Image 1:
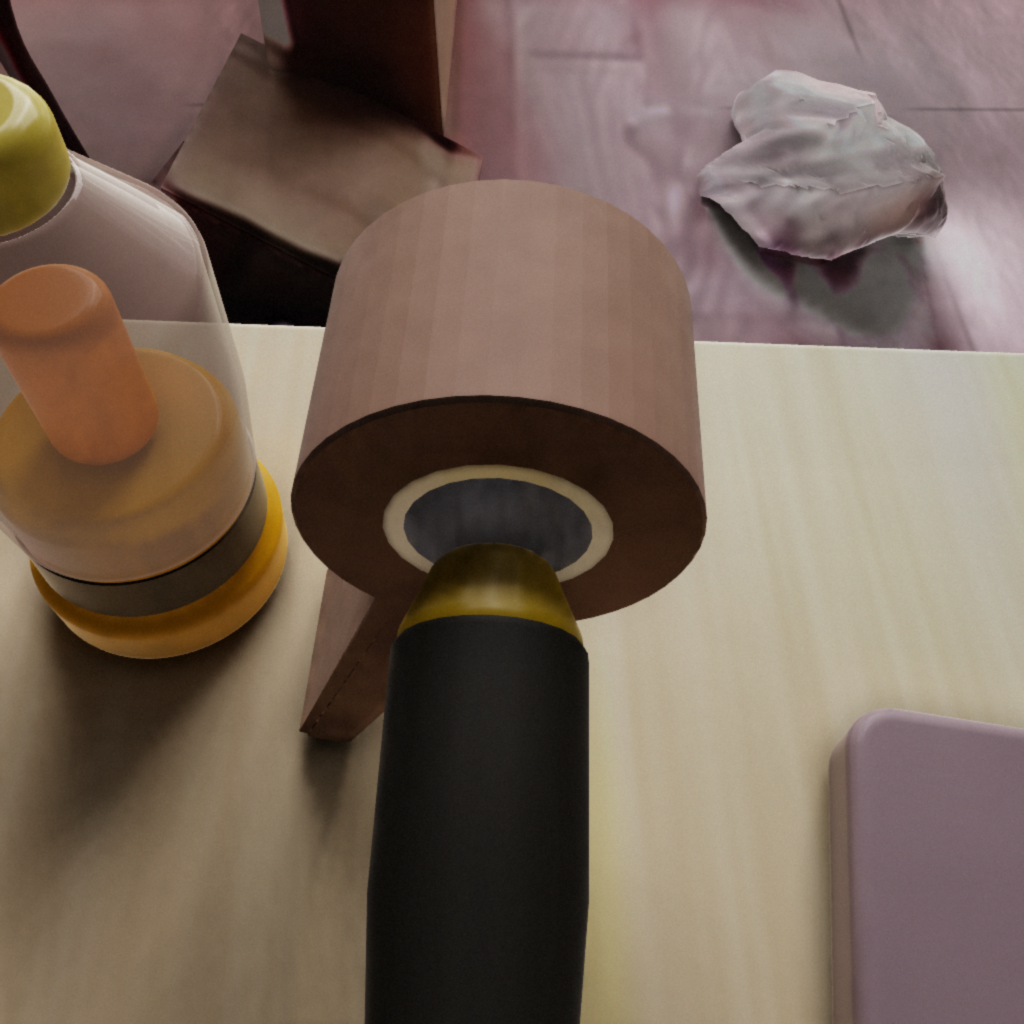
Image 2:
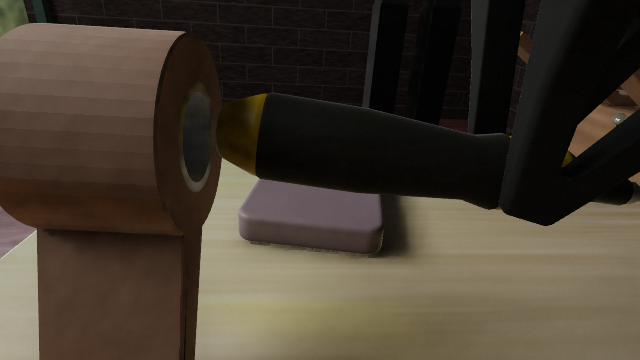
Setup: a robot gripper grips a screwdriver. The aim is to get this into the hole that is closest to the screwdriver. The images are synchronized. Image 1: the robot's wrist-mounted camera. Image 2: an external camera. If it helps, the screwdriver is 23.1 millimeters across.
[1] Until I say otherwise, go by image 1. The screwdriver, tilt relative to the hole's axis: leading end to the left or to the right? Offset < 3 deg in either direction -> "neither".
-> neither
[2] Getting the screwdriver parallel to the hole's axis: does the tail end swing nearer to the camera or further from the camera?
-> Nearer
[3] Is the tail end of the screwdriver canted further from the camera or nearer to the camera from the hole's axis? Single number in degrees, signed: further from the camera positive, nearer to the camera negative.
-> 7
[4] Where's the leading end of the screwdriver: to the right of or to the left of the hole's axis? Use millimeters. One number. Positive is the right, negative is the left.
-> -0.3
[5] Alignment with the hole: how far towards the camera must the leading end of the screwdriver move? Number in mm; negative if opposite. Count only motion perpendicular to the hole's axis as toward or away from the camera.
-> -2.9
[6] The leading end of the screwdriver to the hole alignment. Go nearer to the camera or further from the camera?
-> Further
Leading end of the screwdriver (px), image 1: (494, 556)
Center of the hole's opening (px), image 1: (497, 533)
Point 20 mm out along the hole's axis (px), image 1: (488, 677)
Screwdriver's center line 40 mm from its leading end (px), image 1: (477, 906)
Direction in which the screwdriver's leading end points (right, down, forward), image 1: [0.04, -0.89, 0.45]
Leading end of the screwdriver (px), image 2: (217, 128)
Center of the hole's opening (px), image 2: (198, 137)
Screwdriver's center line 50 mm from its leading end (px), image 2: (400, 157)
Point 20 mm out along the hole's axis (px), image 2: (273, 141)
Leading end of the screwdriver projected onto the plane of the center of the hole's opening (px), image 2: (197, 127)
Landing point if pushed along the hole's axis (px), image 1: (496, 520)
